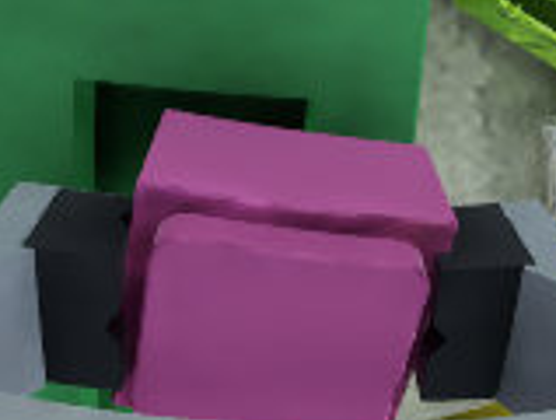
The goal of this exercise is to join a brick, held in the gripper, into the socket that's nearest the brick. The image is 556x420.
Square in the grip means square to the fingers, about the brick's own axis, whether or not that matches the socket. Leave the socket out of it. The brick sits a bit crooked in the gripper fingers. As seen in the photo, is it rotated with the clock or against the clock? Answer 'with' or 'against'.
with

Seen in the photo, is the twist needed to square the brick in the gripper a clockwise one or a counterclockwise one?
It's a counterclockwise twist.

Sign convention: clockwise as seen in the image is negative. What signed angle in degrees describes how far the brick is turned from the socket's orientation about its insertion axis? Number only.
-5

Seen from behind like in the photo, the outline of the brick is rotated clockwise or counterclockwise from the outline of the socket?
clockwise

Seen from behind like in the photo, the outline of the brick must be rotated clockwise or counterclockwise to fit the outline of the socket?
counterclockwise

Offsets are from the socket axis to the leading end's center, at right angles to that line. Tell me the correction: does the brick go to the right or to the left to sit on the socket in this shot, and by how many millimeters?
To the left, 12 millimeters
